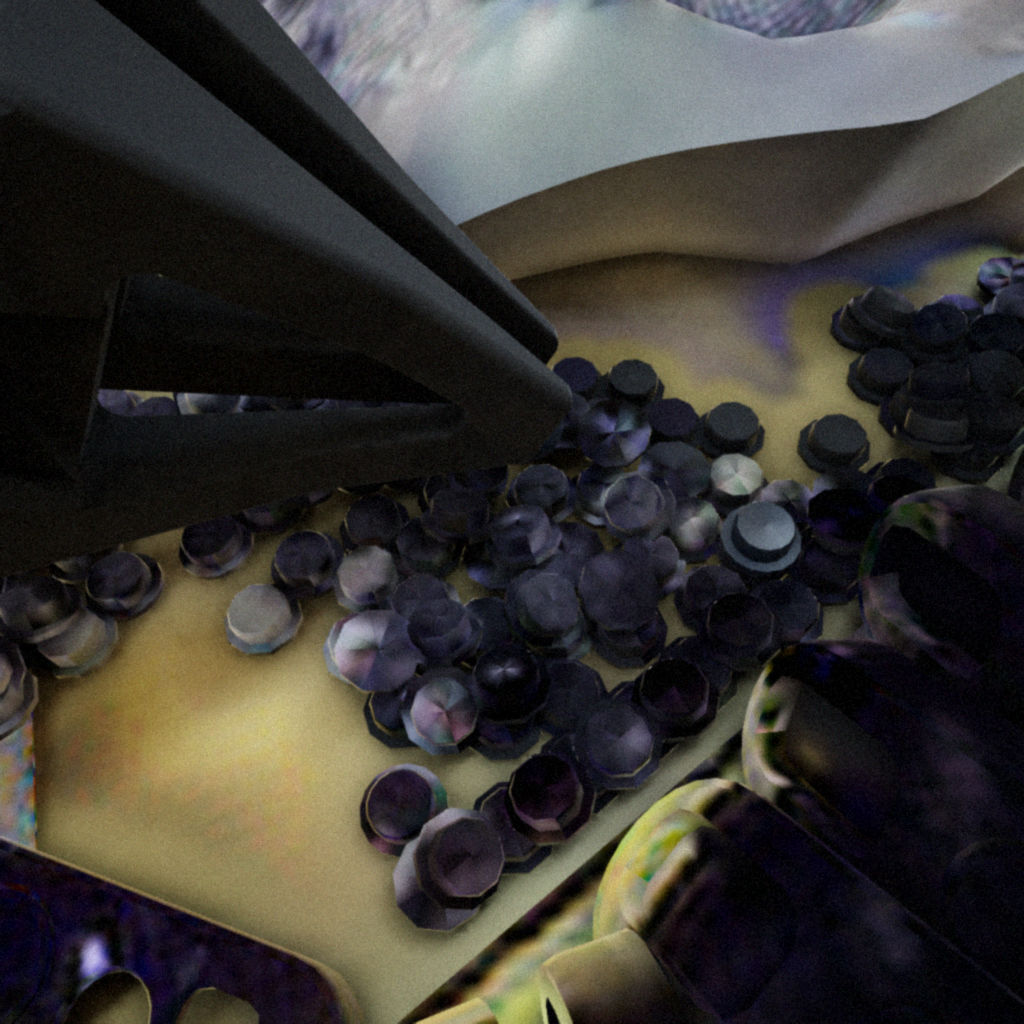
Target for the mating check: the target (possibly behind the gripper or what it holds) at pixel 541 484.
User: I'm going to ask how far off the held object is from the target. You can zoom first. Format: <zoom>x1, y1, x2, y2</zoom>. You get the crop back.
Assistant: <zoom>420, 350, 620, 550</zoom>
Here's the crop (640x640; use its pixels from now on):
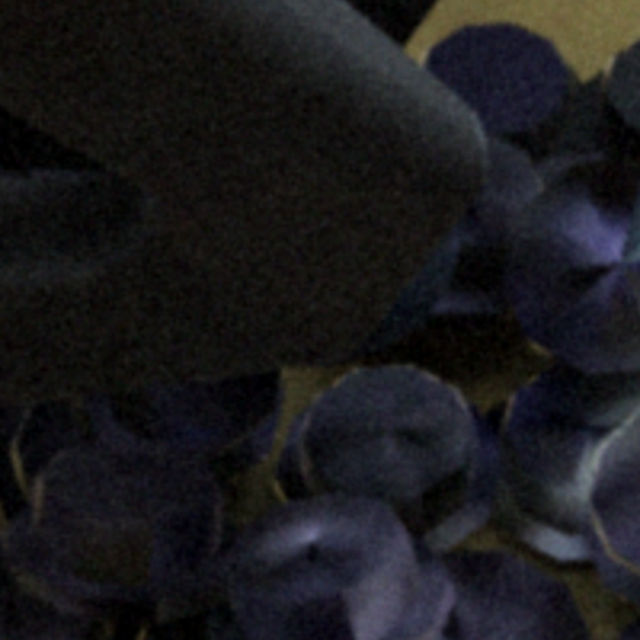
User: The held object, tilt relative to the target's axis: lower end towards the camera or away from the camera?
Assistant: Towards
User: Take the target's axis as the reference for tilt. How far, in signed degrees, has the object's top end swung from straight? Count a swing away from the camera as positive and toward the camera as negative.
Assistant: +4°
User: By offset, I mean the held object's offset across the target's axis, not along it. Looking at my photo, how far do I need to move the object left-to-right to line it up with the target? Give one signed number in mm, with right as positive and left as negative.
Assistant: +2.7 mm
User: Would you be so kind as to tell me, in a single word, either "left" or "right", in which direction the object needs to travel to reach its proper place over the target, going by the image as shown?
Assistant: right
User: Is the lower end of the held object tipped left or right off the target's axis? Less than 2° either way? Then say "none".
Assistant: Right
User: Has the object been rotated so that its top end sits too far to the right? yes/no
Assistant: no
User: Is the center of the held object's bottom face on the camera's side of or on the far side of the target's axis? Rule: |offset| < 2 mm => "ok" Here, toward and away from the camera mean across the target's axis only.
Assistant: ok
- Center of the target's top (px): (388, 429)
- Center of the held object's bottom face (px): (330, 265)
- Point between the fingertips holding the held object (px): (404, 153)
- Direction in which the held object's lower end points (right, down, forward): [0.24, 0.56, 0.79]
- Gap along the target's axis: 15.7 mm
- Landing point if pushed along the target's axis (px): (340, 437)
